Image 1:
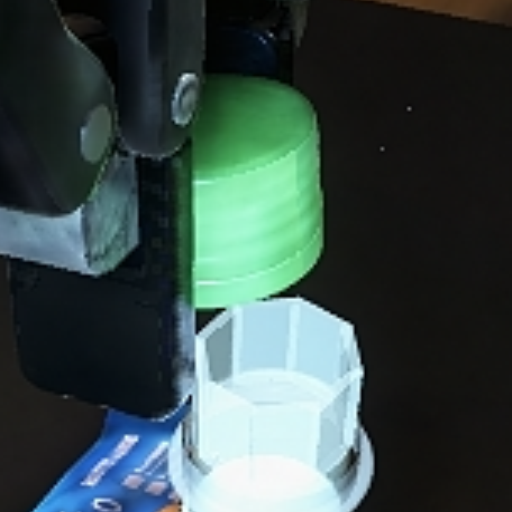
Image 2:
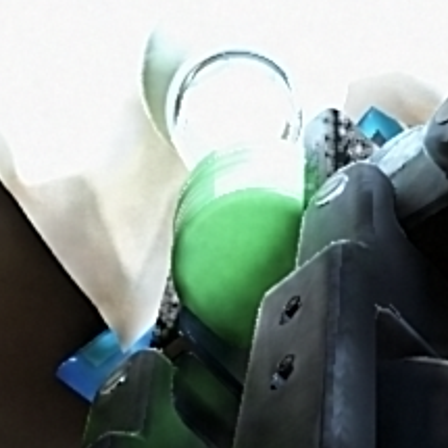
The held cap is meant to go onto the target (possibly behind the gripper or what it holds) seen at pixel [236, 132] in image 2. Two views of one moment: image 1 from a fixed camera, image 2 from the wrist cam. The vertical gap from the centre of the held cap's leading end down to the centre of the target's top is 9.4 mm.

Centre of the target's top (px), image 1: (276, 354)
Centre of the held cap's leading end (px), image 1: (212, 249)
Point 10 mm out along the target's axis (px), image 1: (280, 294)
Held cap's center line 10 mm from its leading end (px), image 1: (207, 176)
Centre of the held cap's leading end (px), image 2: (260, 215)
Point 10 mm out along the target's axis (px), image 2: (234, 145)
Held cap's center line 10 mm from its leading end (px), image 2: (260, 246)
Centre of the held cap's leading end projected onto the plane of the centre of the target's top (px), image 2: (260, 199)
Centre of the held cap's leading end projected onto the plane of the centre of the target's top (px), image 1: (211, 305)
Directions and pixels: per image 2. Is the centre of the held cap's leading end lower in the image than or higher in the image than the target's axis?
Lower
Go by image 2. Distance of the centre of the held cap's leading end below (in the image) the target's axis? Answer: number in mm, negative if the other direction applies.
+11
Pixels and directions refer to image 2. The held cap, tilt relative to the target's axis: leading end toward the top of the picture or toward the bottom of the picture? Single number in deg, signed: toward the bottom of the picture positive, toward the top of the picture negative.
-10
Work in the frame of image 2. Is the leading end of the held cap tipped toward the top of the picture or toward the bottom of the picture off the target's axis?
Up
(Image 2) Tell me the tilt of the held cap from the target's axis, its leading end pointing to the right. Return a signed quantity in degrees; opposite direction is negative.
-1
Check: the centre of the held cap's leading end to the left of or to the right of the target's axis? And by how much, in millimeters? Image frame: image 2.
4 mm right
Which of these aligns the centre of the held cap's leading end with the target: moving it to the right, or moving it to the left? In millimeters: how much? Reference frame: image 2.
4 mm left
